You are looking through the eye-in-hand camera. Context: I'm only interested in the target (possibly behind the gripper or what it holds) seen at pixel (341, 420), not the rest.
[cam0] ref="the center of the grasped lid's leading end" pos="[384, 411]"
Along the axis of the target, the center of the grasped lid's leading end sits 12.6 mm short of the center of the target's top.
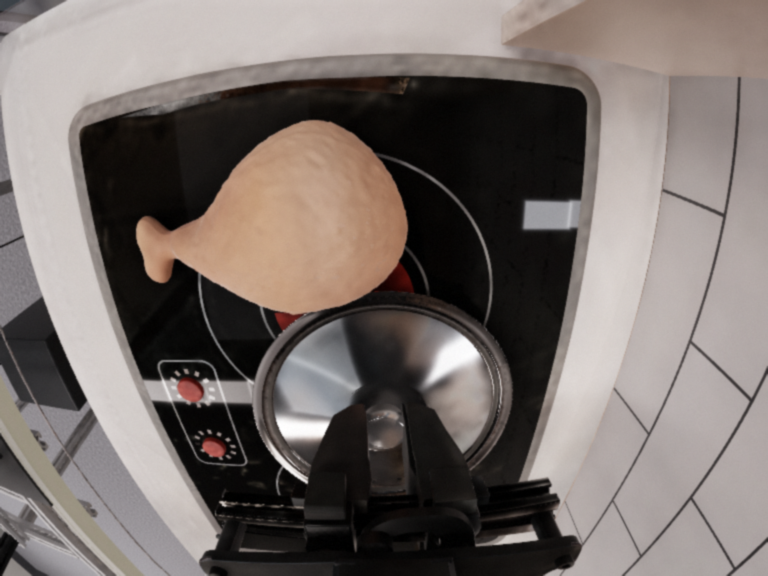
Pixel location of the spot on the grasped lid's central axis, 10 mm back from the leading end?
[385, 427]
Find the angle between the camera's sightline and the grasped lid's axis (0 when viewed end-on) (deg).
37.3°
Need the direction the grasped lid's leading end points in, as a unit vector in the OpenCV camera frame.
[-0.05, -0.32, 0.94]
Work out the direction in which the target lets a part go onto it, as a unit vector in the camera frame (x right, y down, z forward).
[-0.04, -0.42, 0.91]
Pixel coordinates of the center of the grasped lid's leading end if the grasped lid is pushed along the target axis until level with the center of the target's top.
[383, 390]
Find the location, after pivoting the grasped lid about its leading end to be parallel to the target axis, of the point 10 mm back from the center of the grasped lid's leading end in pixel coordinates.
[385, 430]
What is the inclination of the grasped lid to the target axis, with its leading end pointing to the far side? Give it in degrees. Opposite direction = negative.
6.0
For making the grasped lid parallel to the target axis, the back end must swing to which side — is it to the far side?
yes
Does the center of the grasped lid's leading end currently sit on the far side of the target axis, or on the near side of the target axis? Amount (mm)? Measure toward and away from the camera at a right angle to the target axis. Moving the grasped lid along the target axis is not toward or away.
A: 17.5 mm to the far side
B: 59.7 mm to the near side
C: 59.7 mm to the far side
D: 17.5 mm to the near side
D
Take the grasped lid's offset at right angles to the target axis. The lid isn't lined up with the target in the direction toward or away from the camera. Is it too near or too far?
Too near
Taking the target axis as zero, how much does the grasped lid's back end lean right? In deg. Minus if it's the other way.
0.8
